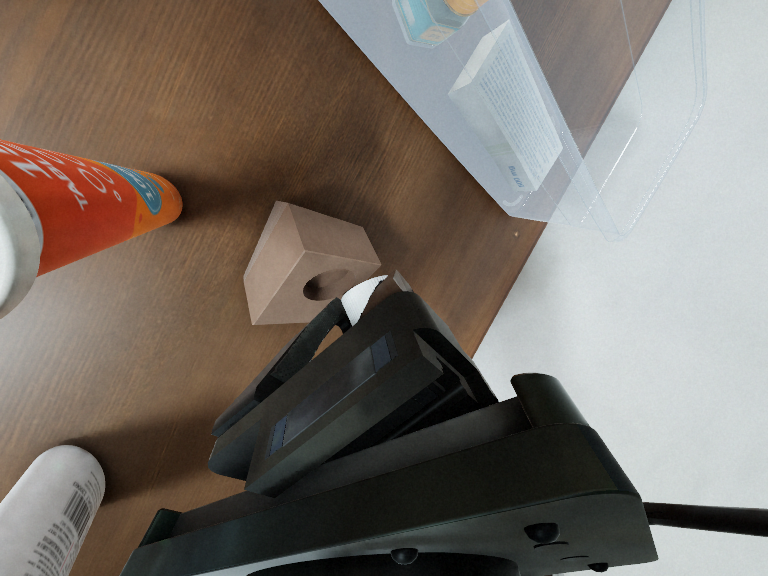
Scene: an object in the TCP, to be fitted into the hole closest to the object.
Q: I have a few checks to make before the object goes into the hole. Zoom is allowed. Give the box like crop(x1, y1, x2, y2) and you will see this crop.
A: crop(260, 180, 430, 350)
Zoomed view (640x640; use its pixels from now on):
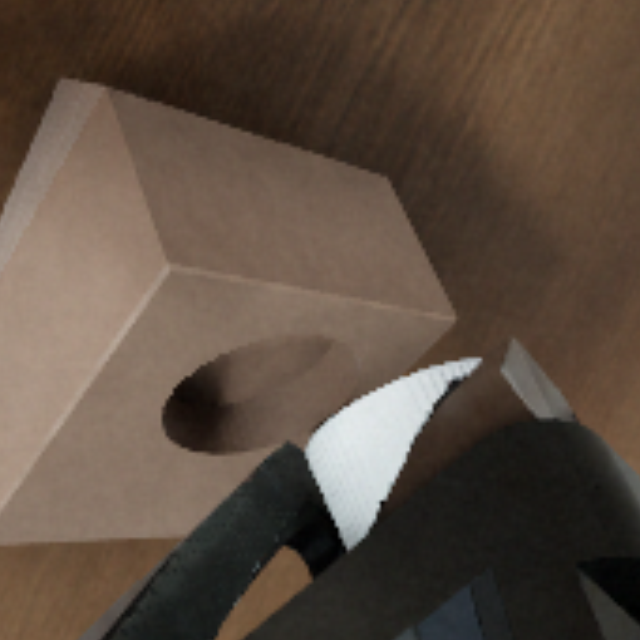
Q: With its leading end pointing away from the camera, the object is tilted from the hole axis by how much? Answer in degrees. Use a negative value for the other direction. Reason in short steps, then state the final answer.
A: If it were straight, the object would be seen about 64° from end-on
It's seen about 73° from end-on
Its back end leans 73 - 64 = 9° farther from the camera, so its leading end points closer to the camera
Answer: -9
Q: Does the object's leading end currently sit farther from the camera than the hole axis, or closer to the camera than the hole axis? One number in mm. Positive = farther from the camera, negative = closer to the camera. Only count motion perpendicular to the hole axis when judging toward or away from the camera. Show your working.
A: Leading end at [405, 413], hole at [264, 398]
Gap along the axis ≈ 15.0 mm
Pushed straight in, it lands at [368, 331]
Its miss has a component of 24.8 px closer to the camera
Scale that way ≈ 3.46 px/mm
Offset = 24.8 / 3.46 = 7.2 mm
Answer: -7.2
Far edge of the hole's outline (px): [287, 440]
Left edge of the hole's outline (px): [167, 437]
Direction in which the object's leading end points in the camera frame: [-0.42, -0.87, 0.27]
